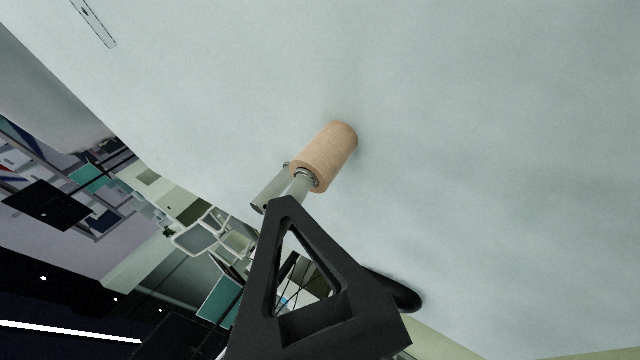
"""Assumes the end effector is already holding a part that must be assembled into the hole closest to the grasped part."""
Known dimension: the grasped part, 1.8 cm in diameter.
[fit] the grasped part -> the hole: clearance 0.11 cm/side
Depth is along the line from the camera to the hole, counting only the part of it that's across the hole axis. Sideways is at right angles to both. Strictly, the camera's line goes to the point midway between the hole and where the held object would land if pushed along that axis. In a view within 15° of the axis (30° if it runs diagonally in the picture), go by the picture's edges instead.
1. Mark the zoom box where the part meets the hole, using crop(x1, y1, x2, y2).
crop(260, 130, 360, 230)
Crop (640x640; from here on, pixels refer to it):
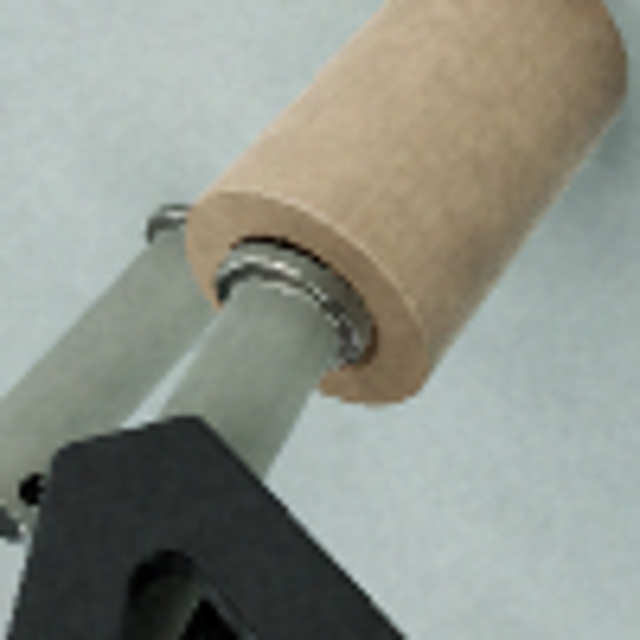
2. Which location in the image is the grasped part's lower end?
(297, 298)
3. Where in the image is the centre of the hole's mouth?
(302, 304)
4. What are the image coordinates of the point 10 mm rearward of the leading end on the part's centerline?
(256, 370)
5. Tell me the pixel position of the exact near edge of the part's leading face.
(325, 264)
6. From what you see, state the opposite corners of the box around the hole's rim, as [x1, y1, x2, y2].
[227, 235, 378, 369]
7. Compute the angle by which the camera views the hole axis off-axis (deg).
60
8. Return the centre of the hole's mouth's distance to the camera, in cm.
15.0 cm
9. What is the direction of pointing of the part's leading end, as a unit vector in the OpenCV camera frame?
[0.40, -0.76, 0.51]
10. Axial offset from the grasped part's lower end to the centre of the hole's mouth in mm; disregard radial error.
1 mm
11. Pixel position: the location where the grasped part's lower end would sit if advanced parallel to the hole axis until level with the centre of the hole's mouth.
(305, 290)
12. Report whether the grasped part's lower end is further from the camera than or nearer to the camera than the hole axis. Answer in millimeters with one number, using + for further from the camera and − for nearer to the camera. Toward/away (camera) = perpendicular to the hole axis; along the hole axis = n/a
-3
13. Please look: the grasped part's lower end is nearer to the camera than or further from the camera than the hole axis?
Nearer
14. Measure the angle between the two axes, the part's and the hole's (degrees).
8
